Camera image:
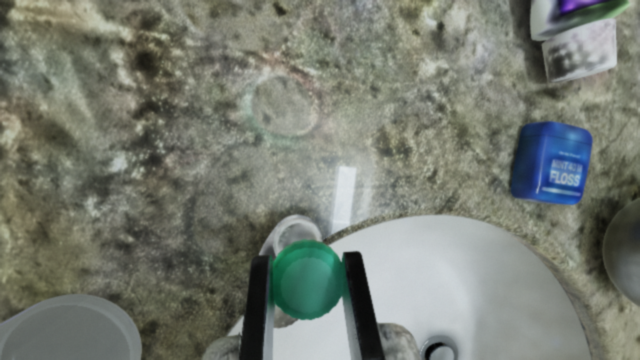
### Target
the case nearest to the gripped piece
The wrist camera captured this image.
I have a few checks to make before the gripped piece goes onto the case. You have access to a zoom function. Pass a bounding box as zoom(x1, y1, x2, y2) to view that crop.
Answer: zoom(230, 170, 380, 320)
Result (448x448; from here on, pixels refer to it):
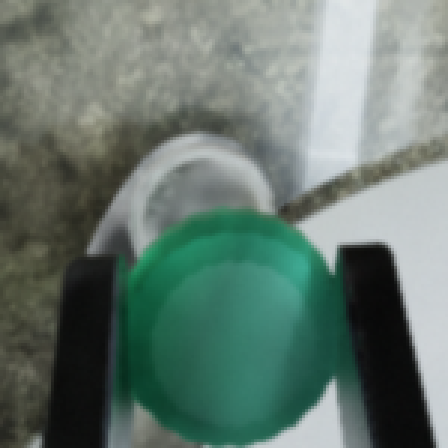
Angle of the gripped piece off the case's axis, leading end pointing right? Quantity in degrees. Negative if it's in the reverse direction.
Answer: 2
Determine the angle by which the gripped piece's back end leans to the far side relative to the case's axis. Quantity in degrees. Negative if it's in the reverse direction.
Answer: -4
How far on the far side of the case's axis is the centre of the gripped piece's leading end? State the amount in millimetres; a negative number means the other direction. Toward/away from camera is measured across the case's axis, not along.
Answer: 4.9
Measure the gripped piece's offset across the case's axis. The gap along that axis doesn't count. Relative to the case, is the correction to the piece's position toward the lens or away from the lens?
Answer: Toward the lens
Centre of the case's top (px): [204, 222]
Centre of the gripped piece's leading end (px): [230, 315]
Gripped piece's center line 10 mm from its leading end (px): [233, 342]
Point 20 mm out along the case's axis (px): [212, 261]
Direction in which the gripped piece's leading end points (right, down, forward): [-0.10, 0.02, 0.99]
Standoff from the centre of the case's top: 30.0 mm
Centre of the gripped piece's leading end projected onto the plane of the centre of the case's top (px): [213, 247]
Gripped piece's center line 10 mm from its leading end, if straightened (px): [237, 347]
